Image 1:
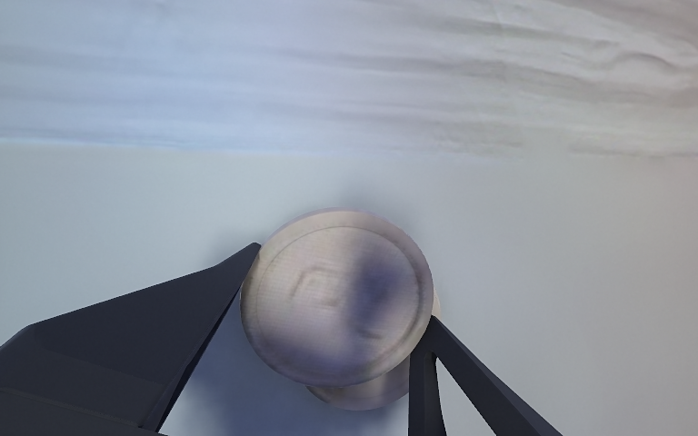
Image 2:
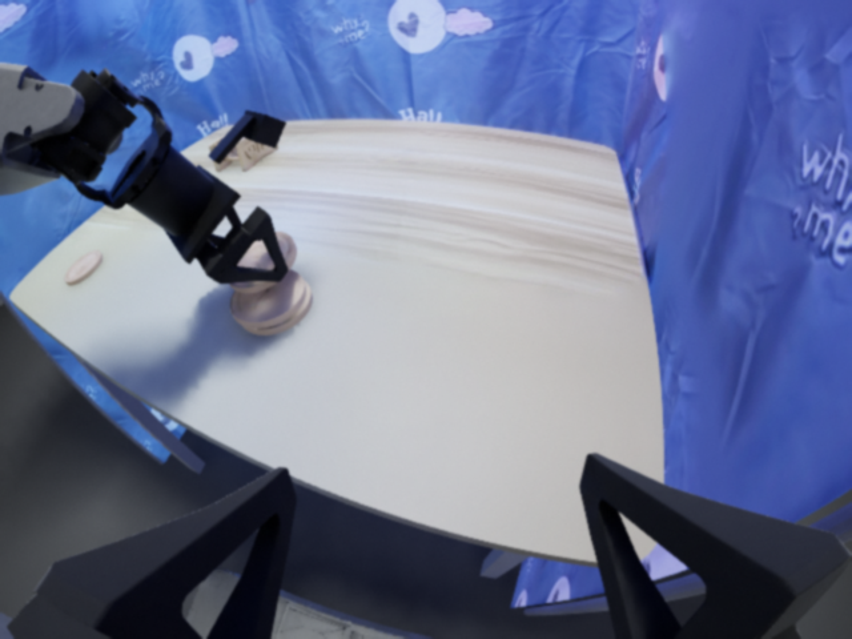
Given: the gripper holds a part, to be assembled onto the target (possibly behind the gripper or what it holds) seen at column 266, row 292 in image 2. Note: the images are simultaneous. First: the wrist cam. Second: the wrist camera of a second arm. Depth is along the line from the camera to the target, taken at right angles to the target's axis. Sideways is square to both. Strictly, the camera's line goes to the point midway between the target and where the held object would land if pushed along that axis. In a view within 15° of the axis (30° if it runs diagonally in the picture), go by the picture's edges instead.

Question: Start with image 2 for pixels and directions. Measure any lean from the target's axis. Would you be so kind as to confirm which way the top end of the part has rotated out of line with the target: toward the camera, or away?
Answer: Toward
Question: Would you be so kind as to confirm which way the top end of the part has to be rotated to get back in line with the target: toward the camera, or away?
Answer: Away
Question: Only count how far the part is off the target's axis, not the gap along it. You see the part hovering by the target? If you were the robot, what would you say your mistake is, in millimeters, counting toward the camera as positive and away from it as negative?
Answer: -30 mm
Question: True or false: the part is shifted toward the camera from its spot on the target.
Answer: False
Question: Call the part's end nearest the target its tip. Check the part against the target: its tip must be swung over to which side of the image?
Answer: Left
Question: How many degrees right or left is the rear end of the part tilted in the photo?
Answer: 9° left.
